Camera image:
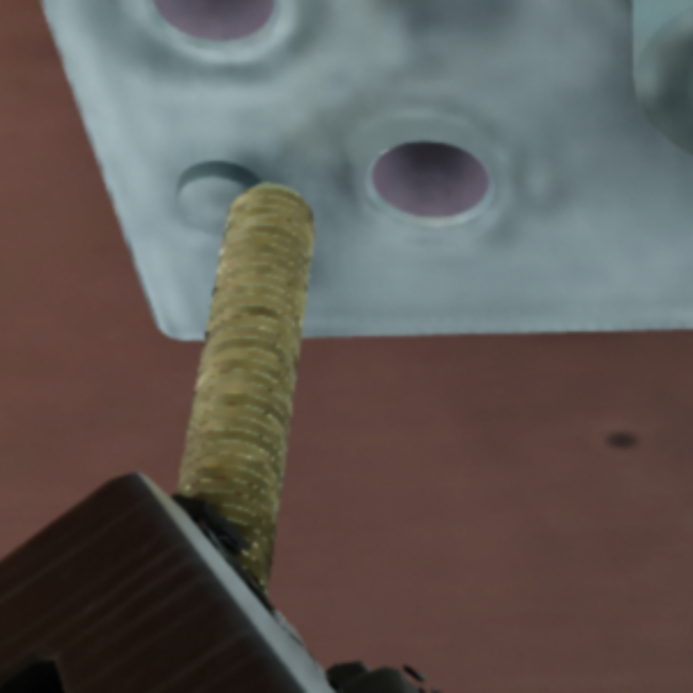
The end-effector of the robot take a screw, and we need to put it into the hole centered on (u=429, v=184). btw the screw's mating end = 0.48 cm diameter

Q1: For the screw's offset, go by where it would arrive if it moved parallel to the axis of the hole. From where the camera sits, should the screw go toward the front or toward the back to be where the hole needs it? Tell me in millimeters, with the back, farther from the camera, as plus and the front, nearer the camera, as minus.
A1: +0.6 mm
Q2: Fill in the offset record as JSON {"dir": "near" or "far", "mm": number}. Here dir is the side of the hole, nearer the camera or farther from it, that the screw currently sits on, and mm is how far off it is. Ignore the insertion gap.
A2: {"dir": "near", "mm": 0.6}
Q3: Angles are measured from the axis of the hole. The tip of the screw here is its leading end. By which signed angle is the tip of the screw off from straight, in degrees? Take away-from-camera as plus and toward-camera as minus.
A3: +12.1°
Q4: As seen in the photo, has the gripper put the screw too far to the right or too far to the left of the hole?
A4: It has put it too far to the left.
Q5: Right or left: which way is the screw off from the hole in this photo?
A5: It's off to the left.
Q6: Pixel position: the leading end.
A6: (272, 208)
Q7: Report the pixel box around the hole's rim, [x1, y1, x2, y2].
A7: [372, 145, 489, 222]
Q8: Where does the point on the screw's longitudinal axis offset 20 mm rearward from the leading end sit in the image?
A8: (230, 472)
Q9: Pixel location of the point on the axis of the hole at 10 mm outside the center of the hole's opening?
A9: (419, 330)
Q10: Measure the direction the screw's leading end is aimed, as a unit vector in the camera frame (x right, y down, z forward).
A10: [0.13, -0.48, 0.87]
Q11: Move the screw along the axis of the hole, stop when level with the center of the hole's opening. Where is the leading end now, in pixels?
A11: (278, 159)
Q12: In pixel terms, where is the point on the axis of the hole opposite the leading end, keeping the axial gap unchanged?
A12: (426, 233)
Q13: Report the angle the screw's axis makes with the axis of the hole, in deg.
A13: 12.1 degrees
